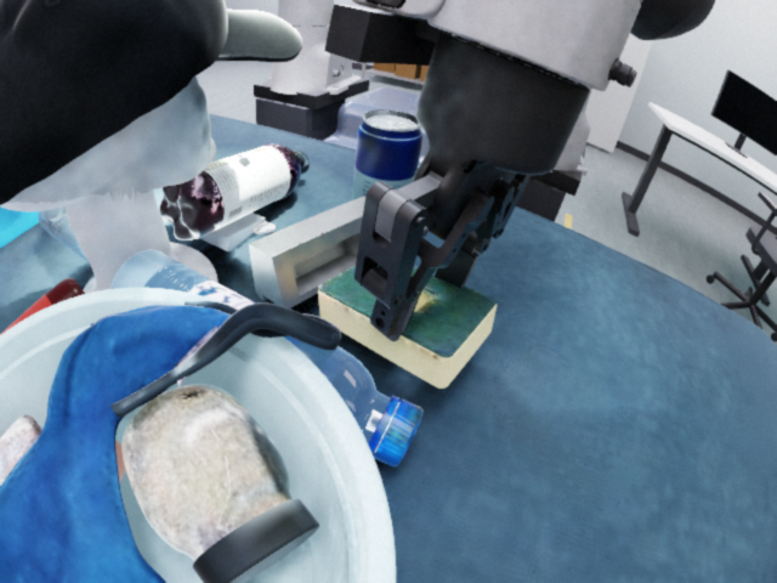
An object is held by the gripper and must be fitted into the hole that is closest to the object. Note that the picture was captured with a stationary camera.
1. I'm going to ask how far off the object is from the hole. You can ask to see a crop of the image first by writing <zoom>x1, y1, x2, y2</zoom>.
<zoom>220, 130, 560, 470</zoom>
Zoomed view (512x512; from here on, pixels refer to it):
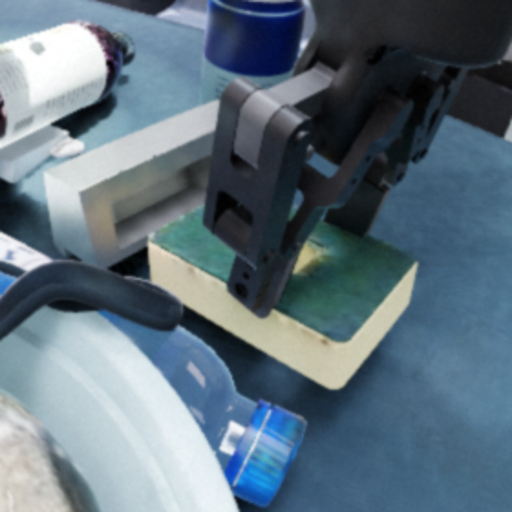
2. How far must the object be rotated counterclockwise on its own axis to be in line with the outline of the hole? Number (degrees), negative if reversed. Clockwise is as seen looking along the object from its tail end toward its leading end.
3
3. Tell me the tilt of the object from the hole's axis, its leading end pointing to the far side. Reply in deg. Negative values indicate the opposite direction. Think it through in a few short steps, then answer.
If it were straight, the object would be seen about 46° from end-on
It's seen about 53° from end-on
Its tail end leans 53 - 46 = 7° to the far side, so its leading end points to the near side
=> -7
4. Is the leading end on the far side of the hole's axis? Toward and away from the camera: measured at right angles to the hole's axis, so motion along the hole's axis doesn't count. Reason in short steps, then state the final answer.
Leading end at [194, 230], hole at [168, 199]
Gap along the axis ≈ 22.5 mm
Pushed straight in, it lands at [168, 217]
Its miss has a component of 7.3 px to the far side
Scale that way ≈ 1.37 px/mm
Offset = 7.3 / 1.37 = 5.3 mm
=> Yes
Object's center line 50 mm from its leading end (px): [272, 267]
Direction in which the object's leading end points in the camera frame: [-0.78, -0.36, 0.52]
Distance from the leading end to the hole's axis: 10.4 mm
